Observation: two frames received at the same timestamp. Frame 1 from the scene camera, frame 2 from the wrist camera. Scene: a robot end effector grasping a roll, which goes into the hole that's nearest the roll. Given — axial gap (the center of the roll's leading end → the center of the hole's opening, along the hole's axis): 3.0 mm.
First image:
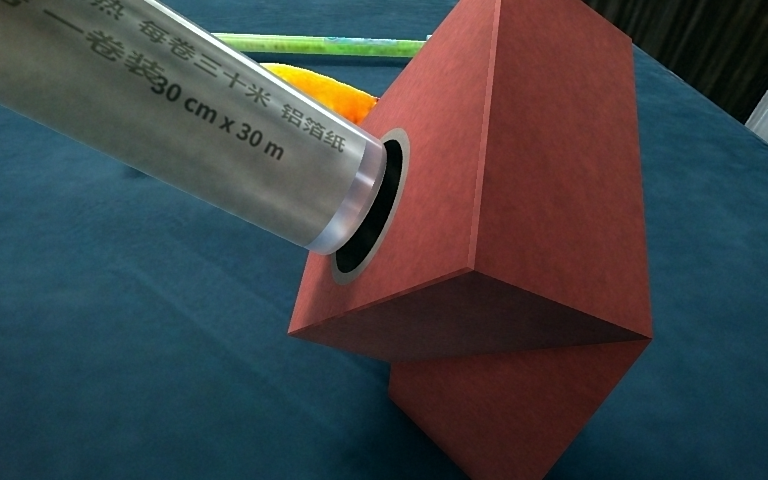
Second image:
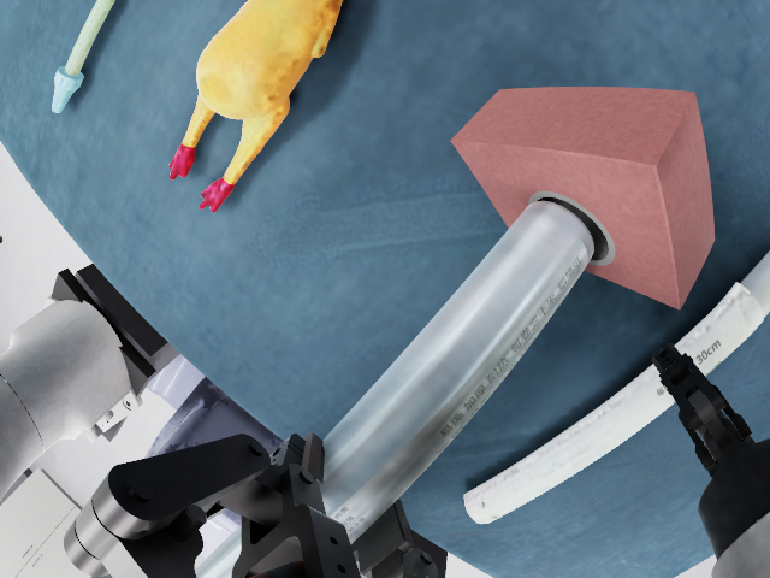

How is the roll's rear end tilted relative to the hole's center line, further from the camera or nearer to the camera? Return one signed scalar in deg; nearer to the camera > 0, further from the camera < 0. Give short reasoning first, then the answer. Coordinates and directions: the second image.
If it were straight, the roll would be seen about 64° from end-on
It's seen about 57° from end-on
Its rear end leans 64 - 57 = 7° nearer to the camera, so its leading end points further from the camera
Answer: 7
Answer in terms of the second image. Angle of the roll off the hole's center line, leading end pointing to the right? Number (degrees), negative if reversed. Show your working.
Leading end at [560, 230]
50 mm back along its center line: [499, 310]
If it were straight, that would be at [497, 312]
The difference has a component of 0.2 px to the right
At about 2.31 px/mm, that's 0.2 / 2.31 = 0.1 mm
Its rear end leans asin(0.1 / 50) = 0° that way
Answer: 0
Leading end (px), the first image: [353, 200]
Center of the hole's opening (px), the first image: [365, 205]
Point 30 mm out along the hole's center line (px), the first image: [267, 165]
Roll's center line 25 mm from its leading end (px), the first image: [278, 158]
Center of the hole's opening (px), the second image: [570, 230]
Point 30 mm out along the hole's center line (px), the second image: [535, 278]
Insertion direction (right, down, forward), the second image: [0.66, -0.75, 0.06]
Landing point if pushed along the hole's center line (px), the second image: [564, 225]
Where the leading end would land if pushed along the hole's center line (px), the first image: [362, 203]
